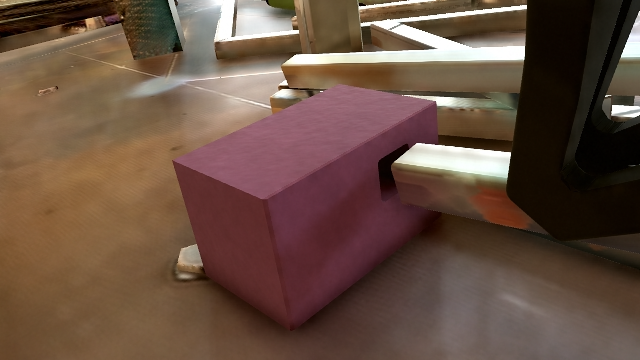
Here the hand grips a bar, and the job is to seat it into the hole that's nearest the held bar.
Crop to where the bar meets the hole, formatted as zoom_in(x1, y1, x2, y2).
zoom_in(300, 70, 490, 260)
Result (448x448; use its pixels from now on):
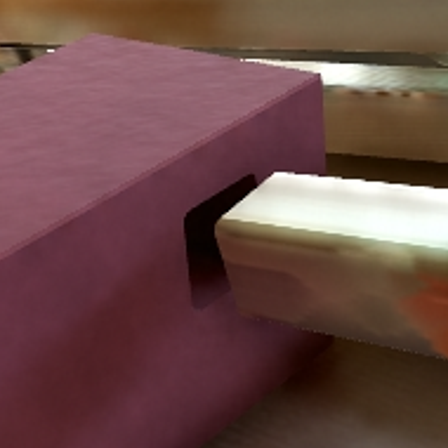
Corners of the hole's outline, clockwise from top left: (182, 214), (255, 170), (262, 268), (193, 315)
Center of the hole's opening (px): (224, 242)
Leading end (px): (260, 244)
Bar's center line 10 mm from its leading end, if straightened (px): (339, 267)
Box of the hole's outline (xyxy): [182, 170, 262, 315]
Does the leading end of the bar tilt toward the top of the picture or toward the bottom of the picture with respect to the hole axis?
Down
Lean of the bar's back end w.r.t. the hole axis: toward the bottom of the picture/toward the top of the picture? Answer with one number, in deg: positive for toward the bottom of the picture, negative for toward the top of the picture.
-6
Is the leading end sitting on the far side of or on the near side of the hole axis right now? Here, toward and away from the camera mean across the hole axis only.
Near side
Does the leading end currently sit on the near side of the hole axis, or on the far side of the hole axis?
Near side
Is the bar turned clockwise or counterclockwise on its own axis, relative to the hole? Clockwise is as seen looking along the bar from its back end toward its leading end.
Counterclockwise
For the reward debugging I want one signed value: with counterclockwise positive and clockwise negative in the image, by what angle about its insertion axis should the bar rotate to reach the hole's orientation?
-7°
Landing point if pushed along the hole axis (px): (214, 230)
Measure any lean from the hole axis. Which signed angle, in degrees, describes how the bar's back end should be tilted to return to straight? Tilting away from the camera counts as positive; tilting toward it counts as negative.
+5°
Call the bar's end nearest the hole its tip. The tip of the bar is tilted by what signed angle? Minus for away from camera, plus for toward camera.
-5°
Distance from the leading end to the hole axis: 2.6 mm
